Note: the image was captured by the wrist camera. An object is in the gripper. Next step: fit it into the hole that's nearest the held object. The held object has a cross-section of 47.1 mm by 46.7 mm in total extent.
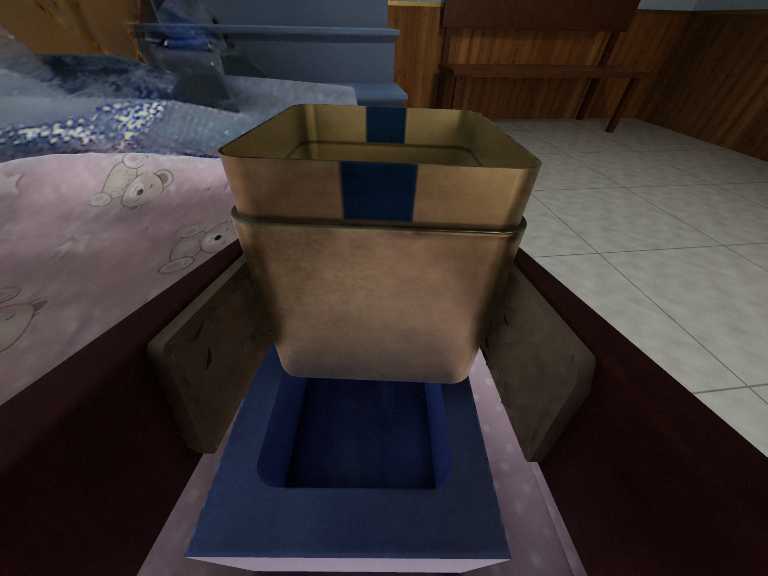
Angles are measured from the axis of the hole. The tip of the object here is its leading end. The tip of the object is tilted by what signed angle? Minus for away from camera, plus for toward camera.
+3°

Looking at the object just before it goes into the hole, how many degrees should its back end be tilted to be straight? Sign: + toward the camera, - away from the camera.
+3°

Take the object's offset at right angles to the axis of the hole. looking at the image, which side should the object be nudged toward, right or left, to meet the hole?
left

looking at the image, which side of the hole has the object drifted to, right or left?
right

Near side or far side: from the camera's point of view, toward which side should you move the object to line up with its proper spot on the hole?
Near side

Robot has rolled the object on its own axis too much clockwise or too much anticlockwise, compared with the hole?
clockwise

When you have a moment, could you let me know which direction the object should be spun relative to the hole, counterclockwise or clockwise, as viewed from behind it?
Counterclockwise
